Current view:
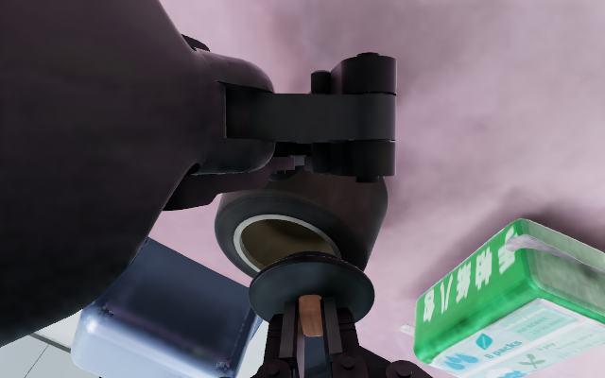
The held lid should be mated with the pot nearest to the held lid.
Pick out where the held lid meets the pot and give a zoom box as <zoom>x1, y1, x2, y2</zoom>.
<zoom>170, 68, 480, 378</zoom>
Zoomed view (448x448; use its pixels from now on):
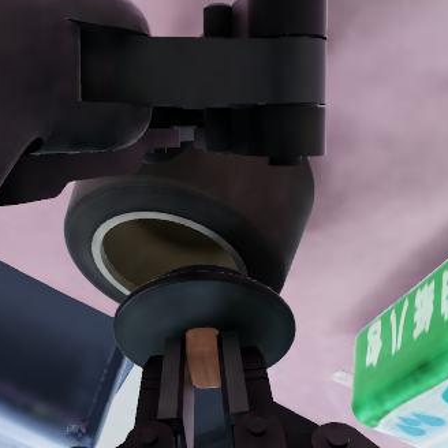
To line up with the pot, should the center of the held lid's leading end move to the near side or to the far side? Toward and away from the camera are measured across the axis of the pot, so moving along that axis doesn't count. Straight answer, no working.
Far side
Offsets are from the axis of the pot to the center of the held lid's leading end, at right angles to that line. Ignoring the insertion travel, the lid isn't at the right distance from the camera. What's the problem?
It's too close to the camera.
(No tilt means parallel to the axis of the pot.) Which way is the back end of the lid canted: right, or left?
It's canted right.
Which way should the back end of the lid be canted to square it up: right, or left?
It should be canted left.
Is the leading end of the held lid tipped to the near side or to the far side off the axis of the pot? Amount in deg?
5 degrees to the far side
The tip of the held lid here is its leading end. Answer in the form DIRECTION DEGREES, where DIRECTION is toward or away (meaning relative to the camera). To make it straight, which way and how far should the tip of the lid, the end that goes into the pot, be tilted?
toward 5
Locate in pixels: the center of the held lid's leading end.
[204, 303]
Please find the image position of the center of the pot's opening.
[168, 267]
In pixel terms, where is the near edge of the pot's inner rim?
[179, 222]
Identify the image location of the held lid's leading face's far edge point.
[193, 337]
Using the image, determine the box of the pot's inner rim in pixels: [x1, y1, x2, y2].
[99, 218, 239, 310]
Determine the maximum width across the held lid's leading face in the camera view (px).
121
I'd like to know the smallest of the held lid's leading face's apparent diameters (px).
74
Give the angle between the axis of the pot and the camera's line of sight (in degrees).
55
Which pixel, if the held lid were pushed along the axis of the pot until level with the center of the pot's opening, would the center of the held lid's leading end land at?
[212, 272]
